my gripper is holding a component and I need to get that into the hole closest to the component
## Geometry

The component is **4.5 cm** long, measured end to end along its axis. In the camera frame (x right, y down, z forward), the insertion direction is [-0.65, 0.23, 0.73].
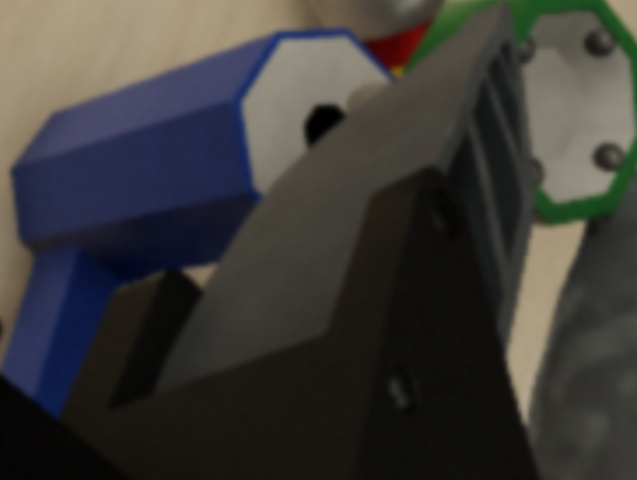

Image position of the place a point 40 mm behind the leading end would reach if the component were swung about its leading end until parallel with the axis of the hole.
(541, 58)
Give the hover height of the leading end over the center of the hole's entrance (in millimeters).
16.6 mm
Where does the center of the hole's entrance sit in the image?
(330, 135)
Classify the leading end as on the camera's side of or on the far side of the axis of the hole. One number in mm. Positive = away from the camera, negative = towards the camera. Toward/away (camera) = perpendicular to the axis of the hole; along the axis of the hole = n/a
-6.0
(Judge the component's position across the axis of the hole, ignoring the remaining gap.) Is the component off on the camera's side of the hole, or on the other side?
the camera's side
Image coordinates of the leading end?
(359, 107)
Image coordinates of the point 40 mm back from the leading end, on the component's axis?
(548, 105)
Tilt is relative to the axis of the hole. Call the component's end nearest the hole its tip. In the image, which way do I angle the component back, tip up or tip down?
Tip down
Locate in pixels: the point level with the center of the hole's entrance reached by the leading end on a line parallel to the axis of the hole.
(297, 124)
